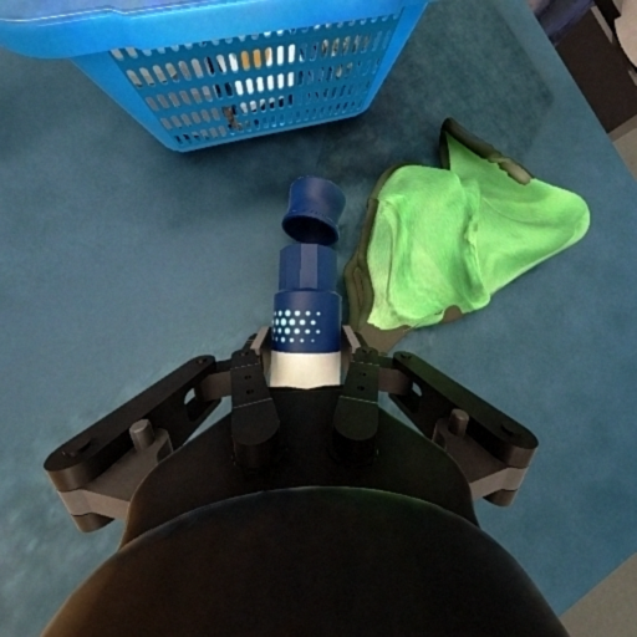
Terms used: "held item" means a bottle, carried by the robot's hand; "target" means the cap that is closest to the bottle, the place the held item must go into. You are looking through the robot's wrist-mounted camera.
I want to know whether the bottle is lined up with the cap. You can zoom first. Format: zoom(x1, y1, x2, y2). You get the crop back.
zoom(80, 100, 400, 420)
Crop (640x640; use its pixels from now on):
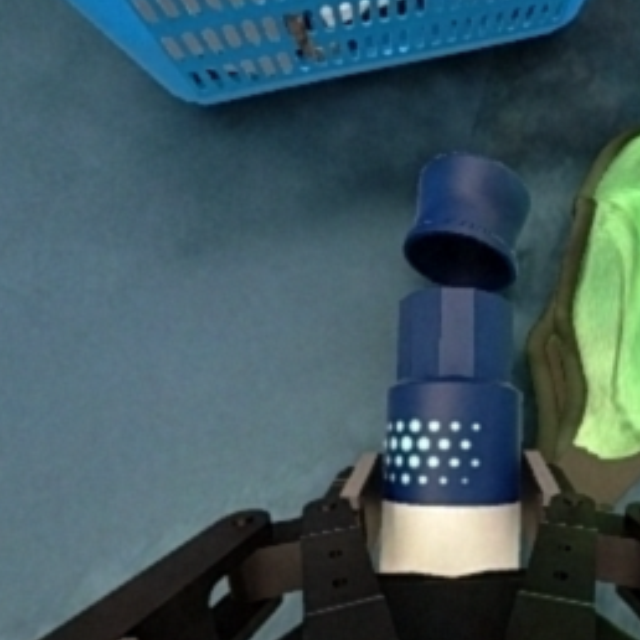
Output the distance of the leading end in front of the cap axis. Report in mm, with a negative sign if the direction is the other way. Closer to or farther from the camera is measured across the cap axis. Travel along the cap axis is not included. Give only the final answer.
18
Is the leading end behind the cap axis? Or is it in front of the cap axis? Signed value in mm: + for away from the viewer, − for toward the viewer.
-18
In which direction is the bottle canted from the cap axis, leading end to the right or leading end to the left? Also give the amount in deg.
11° left
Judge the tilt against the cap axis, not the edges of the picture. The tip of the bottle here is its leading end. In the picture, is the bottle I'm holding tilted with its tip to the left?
Yes
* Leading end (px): (456, 308)
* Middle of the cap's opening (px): (459, 266)
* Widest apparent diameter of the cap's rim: 106 px
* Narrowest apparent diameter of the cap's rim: 50 px
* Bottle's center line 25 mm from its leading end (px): (454, 376)
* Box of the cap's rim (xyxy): [408, 234, 511, 291]
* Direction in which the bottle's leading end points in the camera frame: [0.02, -1.00, 0.04]
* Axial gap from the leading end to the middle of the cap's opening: 25 mm
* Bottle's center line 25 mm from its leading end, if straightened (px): (441, 374)
